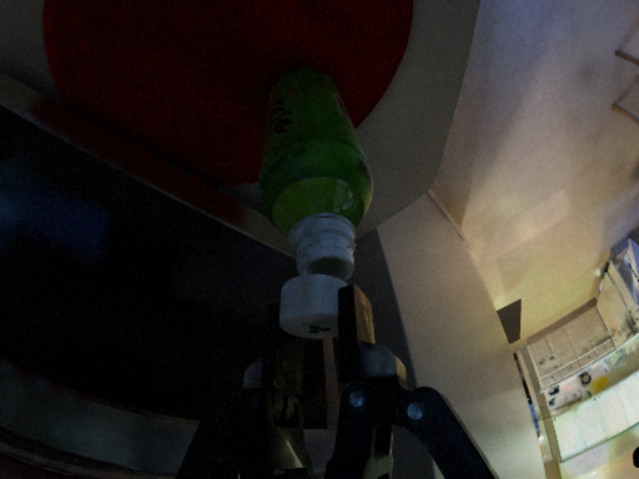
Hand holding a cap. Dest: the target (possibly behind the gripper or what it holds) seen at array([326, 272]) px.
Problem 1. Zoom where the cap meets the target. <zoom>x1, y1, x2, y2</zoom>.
<zoom>240, 220, 370, 350</zoom>
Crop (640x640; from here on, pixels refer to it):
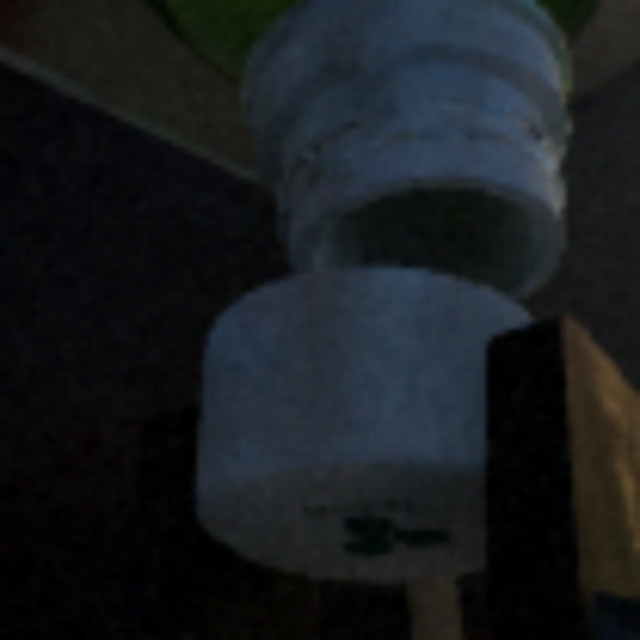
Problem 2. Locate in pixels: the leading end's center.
[377, 347]
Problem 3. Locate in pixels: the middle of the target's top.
[428, 259]
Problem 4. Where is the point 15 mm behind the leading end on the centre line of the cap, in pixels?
[374, 503]
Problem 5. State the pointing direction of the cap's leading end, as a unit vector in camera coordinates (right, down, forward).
[0.01, -0.78, 0.62]
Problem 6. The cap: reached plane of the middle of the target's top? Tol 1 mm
No
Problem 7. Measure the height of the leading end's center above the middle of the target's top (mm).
8 mm
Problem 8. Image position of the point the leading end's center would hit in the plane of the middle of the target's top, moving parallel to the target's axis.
[370, 278]
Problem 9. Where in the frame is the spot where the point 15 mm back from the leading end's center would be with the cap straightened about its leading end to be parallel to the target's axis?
[392, 499]
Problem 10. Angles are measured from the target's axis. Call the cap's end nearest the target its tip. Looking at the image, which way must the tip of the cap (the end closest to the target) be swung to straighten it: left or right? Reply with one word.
left
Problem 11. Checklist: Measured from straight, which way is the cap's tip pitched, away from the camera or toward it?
The tip is pitched 3° toward the camera.
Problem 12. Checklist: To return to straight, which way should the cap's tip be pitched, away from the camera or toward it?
The tip should be pitched 3° away from the camera.
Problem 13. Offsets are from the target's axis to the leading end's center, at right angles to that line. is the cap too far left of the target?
yes
